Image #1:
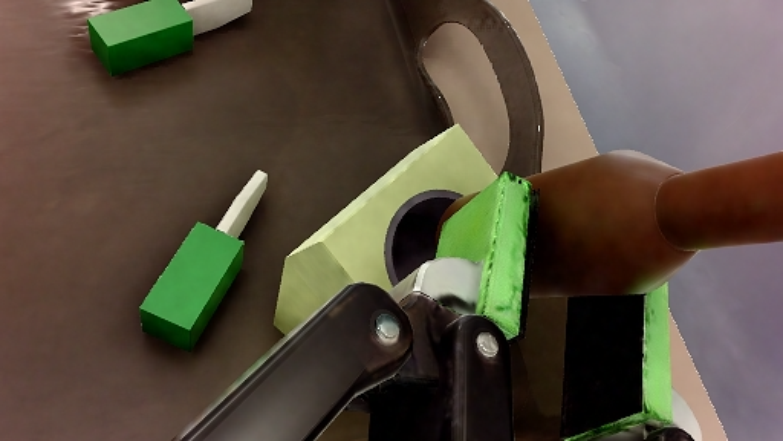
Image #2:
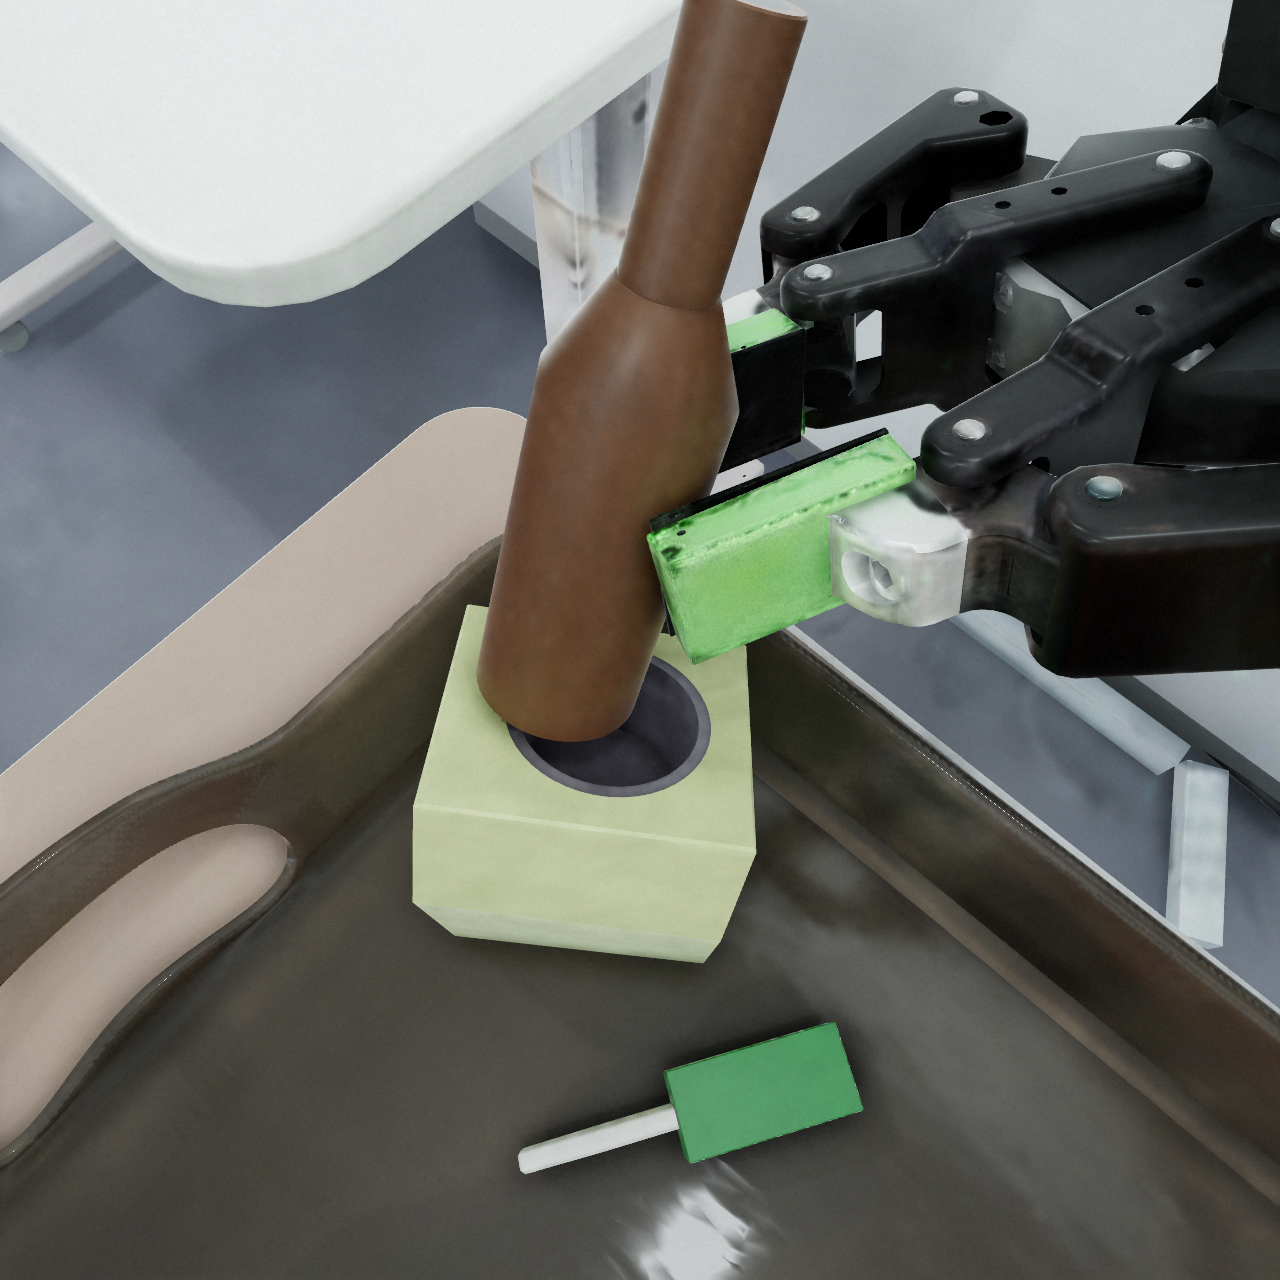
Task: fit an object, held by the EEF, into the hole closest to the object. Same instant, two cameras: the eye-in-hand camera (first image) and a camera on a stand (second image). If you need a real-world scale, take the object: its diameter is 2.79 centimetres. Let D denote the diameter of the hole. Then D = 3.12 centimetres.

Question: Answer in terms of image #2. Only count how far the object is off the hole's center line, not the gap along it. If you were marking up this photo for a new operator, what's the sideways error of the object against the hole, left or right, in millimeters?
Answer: Left, 10 mm

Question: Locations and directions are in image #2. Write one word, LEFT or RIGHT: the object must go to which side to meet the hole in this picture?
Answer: RIGHT

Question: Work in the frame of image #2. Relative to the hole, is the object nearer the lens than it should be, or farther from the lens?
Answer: Farther

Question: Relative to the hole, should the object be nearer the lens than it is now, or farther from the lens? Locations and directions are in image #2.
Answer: Nearer

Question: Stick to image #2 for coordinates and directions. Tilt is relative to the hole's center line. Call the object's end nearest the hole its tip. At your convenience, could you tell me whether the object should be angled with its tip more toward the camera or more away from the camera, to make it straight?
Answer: Away

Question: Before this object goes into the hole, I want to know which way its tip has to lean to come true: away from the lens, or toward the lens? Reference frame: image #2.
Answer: Away from the lens

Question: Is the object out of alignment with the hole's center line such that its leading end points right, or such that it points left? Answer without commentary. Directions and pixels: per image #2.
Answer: Left

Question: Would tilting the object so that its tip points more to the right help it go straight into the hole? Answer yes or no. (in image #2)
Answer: yes
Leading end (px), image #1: (482, 245)
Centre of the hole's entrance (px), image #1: (446, 256)
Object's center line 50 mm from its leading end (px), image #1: (605, 225)
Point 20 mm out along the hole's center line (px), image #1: (488, 243)
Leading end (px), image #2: (557, 681)
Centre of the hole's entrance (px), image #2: (609, 714)
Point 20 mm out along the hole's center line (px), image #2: (626, 628)
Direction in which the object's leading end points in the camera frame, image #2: [-0.25, 0.73, 0.64]
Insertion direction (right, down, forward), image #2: [-0.16, 0.72, 0.67]
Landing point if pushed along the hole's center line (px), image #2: (556, 688)
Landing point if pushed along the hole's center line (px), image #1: (479, 246)
